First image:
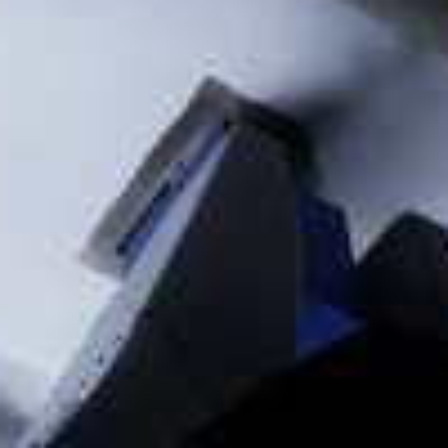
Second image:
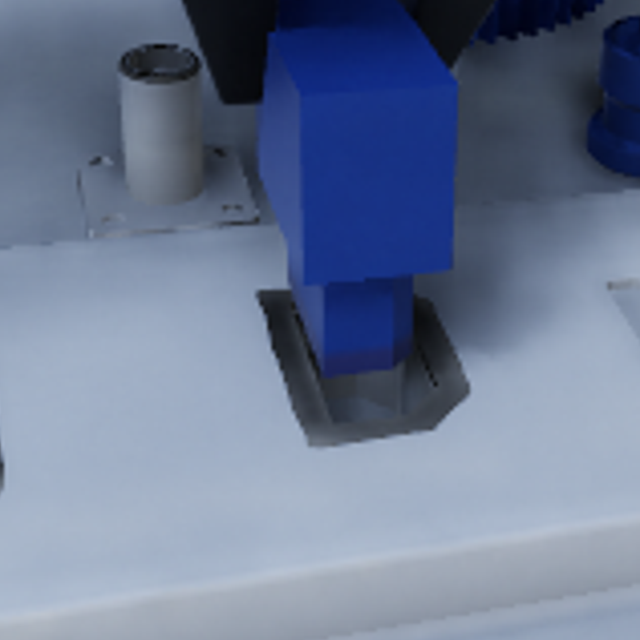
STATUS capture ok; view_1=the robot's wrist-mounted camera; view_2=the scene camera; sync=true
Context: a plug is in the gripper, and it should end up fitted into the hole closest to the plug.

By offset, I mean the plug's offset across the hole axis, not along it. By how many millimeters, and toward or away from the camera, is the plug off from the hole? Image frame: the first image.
2.0 mm toward the camera.
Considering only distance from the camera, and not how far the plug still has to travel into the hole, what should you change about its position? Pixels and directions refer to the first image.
Move it farther from the camera
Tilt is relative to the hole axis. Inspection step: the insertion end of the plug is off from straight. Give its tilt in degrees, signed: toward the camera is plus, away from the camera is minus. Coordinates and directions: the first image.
-3°
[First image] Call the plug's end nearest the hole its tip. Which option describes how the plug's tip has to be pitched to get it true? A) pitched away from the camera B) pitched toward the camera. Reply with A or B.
B
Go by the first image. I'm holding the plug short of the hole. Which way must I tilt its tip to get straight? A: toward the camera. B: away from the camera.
A
